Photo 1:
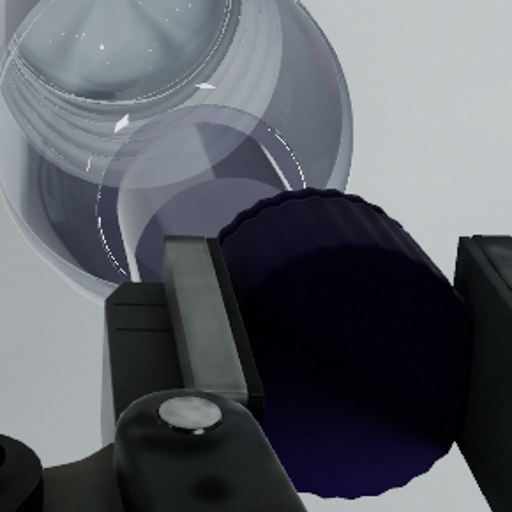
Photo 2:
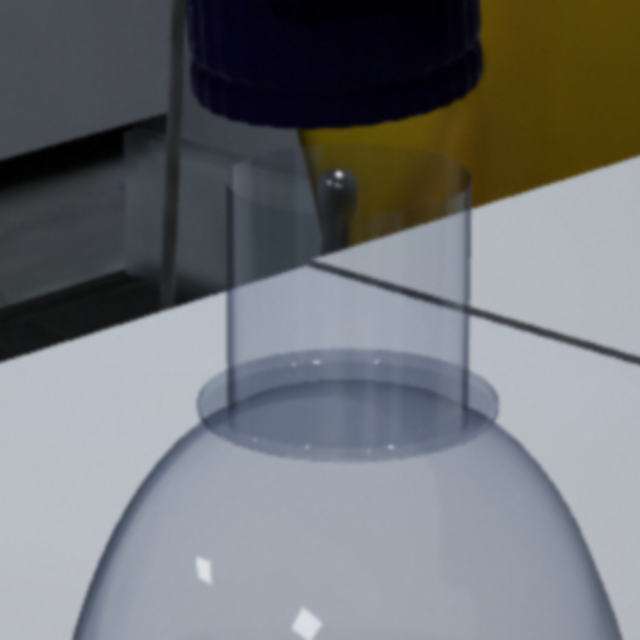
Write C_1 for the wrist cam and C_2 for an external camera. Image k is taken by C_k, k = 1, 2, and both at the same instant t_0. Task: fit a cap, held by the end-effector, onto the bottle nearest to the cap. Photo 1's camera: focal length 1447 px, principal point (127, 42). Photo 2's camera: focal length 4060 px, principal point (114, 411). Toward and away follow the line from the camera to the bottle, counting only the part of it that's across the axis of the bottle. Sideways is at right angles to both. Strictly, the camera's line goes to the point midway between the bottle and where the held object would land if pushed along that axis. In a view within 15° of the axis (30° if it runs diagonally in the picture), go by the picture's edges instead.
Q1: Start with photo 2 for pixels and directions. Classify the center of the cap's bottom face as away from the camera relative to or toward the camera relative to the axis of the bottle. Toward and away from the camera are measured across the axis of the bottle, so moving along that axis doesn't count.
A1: away
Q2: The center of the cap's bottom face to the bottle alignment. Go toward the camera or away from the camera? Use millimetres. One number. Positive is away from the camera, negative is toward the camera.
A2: -9.3
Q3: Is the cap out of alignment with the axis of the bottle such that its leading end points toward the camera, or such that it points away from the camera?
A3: away
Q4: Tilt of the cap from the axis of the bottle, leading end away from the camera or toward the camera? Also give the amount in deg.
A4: 3 deg away
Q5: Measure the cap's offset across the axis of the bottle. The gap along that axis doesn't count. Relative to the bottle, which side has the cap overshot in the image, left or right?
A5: Left
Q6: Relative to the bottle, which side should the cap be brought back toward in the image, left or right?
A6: Right
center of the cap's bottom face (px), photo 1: (309, 301)
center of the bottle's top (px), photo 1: (203, 209)
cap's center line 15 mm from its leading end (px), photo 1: (332, 343)
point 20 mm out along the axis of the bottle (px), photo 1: (224, 259)
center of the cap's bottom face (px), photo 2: (337, 85)
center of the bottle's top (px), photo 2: (347, 396)
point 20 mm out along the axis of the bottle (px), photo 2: (348, 210)
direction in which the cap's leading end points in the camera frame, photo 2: [0.08, 0.92, 0.38]
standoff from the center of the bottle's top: 30.5 mm
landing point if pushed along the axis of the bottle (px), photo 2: (336, 366)
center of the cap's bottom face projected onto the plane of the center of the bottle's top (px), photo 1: (266, 219)
